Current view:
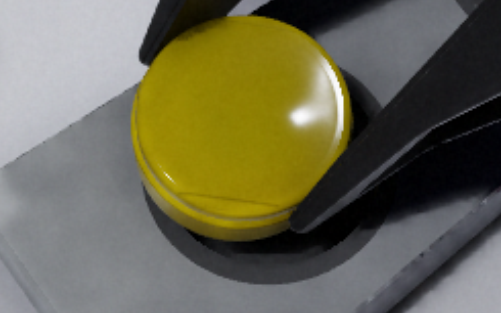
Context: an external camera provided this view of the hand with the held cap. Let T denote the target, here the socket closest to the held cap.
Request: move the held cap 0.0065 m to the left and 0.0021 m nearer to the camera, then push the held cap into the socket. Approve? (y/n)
No. That move goes the wrong way. Swing the held cap's rear end 3.7° to the left and 7.1° further from the camera, pivoting on its bottom. Move the held cap 0.0065 m to the right and 0.0021 m nearer to the camera. Then slide it straight in.

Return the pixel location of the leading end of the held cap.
(240, 138)

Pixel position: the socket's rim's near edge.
(266, 265)

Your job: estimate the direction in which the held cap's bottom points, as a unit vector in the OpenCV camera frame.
[-0.22, 0.49, 0.85]

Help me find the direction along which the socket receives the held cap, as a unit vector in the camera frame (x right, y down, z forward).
[-0.15, 0.60, 0.79]

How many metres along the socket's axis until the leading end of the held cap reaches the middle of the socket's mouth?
0.0040 m

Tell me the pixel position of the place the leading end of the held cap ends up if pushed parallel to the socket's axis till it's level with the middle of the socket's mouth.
(239, 147)

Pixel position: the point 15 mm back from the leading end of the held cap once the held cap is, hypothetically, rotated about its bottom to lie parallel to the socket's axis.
(241, 100)
